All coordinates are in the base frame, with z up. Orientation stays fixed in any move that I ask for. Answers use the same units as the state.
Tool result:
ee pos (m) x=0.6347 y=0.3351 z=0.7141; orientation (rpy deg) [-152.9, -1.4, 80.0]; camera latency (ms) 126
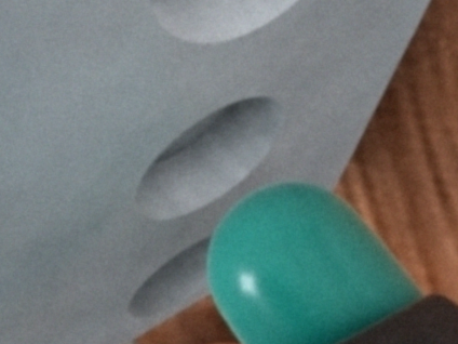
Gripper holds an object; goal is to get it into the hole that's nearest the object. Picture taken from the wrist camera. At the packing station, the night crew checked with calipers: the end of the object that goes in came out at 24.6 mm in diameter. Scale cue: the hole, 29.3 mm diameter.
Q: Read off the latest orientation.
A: [-152.9, -1.4, 80.0]
